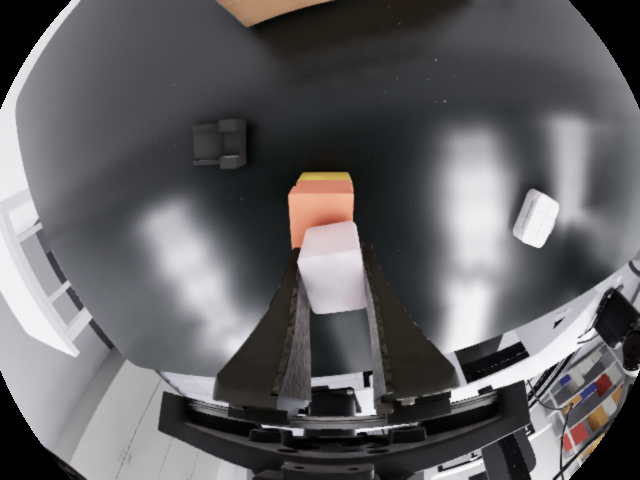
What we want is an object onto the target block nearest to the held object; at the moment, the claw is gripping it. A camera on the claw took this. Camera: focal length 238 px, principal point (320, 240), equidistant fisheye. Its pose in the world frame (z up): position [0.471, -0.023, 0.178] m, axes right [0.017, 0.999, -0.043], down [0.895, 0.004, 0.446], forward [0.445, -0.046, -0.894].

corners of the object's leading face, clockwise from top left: (304, 227), (355, 219), (363, 271), (317, 278)
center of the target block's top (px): (321, 225)
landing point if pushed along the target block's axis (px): (335, 248)
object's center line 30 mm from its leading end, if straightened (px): (336, 284)
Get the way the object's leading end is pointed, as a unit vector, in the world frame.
[0.00, 0.02, -1.00]
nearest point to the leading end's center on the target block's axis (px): (320, 227)
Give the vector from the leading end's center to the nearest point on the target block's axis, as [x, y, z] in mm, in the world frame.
[-13.8, -7.5, 0.0]
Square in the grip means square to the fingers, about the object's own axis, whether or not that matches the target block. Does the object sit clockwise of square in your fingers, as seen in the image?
No
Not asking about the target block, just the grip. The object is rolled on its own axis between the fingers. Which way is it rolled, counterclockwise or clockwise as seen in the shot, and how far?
Counterclockwise, 5.1°
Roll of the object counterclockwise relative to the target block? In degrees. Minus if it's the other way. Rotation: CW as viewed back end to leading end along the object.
11.2
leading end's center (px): (335, 250)
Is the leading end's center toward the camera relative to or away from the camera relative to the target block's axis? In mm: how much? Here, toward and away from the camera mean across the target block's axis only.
away, 13.6 mm
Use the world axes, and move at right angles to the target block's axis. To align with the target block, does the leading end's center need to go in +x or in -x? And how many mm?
-x, 13.8 mm
